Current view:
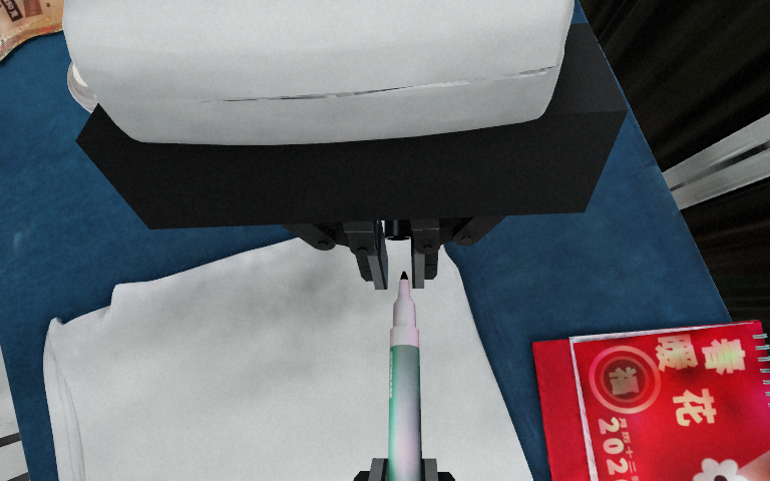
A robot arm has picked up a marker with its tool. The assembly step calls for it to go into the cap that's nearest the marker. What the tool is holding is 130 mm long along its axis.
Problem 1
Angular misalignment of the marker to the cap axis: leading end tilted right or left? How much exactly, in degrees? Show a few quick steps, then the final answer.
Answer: Leading end at [404, 271]
50 mm back along its center line: [404, 361]
If it were straight, that would be at [406, 365]
The difference has a component of 1.9 px left
At about 1.97 px/mm, that's 1.9 / 1.97 = 1.0 mm
Its back end leans asin(1.0 / 50) = 1° that way, so its leading end points right
Final answer: 1° right
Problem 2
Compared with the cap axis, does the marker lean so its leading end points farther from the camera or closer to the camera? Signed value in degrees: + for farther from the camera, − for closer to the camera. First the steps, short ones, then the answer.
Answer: If it were straight, the marker would be seen about 85° from end-on
It's seen about 61° from end-on
Its back end leans 85 - 61 = 24° closer to the camera, so its leading end points farther from the camera
Final answer: 24
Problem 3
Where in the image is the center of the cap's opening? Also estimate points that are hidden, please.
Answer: [398, 238]
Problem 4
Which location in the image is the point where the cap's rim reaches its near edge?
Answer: [398, 236]
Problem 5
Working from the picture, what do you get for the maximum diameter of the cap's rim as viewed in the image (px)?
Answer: 22
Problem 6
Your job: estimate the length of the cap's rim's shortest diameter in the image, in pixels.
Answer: 4
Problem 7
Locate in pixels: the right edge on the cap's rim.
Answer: [409, 238]
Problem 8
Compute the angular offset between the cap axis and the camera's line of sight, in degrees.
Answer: 80
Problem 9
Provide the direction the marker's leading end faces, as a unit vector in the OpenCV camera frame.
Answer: [0.02, -0.84, 0.54]
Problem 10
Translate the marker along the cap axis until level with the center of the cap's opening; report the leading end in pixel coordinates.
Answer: [403, 237]
